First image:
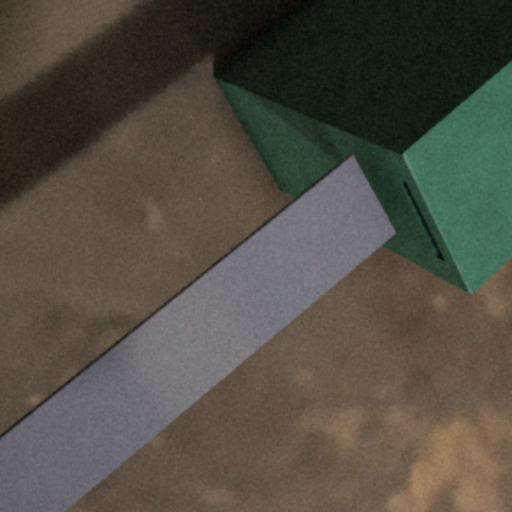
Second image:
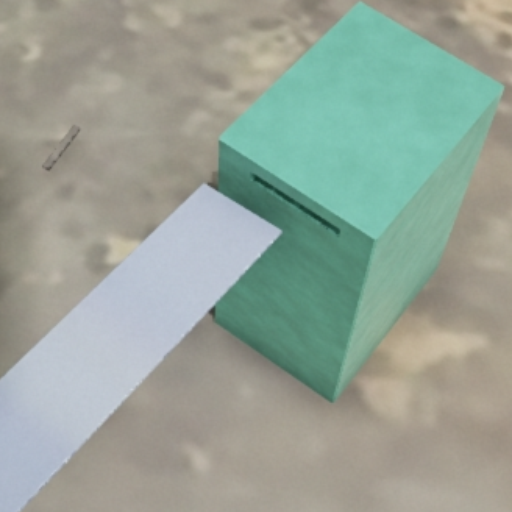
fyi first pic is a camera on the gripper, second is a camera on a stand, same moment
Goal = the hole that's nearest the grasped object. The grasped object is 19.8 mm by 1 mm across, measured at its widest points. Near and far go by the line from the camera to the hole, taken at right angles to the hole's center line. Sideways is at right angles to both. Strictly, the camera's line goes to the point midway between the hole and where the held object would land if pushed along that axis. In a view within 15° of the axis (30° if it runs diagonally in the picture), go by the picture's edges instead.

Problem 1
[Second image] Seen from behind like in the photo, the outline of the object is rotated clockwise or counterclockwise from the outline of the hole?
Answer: counterclockwise

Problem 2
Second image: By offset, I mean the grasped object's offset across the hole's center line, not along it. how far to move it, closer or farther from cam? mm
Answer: closer, 7 mm

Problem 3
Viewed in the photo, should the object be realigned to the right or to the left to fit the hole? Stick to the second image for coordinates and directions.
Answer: Right
